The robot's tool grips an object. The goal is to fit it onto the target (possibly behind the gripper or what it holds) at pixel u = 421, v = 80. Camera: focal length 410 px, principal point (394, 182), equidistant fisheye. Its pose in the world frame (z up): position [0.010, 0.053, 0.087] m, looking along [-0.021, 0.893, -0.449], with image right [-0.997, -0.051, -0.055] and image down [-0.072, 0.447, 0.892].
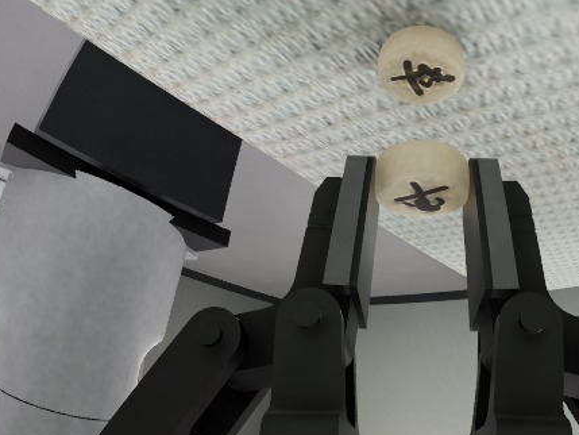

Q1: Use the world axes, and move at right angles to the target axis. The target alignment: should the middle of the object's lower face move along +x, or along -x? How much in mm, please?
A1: 1.3 mm +x
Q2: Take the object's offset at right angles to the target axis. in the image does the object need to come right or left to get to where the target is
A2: left
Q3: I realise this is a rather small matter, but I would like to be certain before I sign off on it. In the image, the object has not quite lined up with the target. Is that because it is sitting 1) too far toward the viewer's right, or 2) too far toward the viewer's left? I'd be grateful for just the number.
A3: 1
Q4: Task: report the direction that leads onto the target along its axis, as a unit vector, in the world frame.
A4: [0.00, 0.00, -1.00]
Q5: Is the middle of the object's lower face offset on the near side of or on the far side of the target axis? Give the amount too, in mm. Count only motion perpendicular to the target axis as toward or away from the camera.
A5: 6.4 mm to the far side
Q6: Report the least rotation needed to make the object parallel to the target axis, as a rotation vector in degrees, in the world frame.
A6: [-1, 1, 0]
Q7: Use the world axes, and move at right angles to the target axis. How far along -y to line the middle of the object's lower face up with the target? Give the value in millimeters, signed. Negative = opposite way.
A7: 6.3
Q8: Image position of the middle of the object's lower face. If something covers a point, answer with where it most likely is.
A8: (422, 162)
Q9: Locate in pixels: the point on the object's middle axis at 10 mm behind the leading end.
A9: (421, 197)
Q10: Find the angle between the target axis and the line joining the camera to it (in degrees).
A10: 49
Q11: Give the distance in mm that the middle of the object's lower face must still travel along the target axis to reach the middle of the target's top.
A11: 22.7 mm
